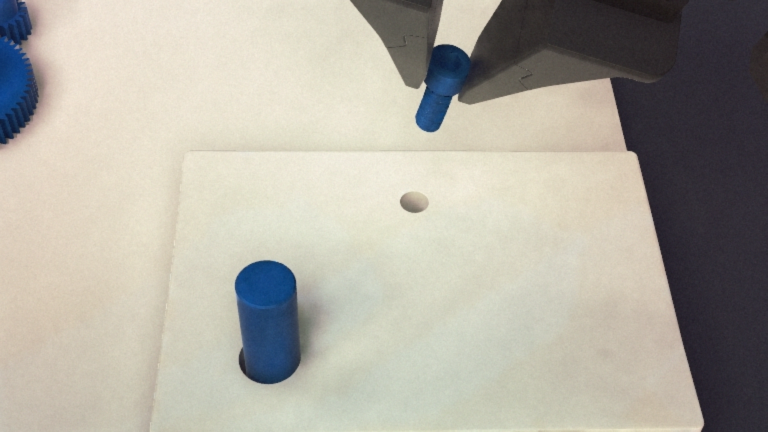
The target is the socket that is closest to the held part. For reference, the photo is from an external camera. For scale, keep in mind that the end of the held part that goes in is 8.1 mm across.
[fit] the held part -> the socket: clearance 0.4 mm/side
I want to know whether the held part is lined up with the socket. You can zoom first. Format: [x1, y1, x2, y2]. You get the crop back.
[360, 10, 610, 260]
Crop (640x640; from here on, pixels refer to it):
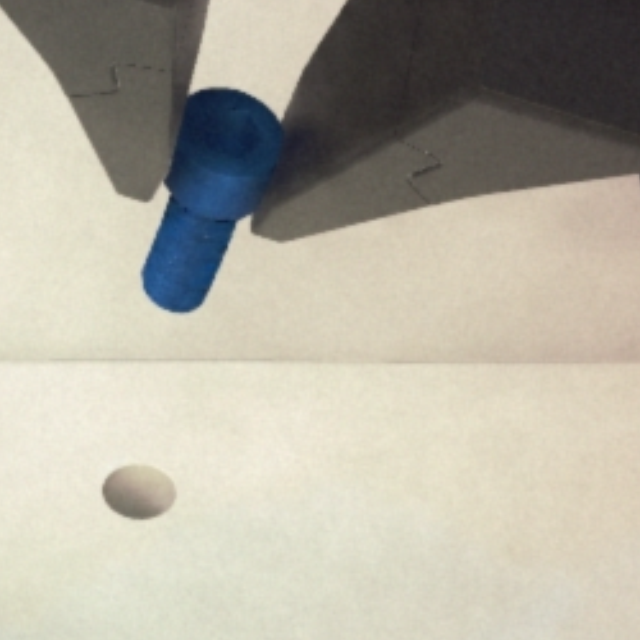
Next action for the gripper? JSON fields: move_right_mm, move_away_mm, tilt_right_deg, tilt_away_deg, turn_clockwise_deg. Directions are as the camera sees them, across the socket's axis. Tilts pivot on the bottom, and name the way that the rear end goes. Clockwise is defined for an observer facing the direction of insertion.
{"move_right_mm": -1.8, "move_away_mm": -0.6, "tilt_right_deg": -9, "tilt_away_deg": 8, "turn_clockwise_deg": 0}
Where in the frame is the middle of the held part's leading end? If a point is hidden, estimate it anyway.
(173, 285)
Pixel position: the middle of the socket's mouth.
(139, 490)
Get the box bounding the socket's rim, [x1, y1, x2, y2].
[104, 463, 174, 517]
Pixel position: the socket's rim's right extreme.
(175, 494)
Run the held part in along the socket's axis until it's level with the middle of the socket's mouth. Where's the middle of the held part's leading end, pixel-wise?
(154, 488)
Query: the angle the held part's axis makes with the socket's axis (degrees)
12
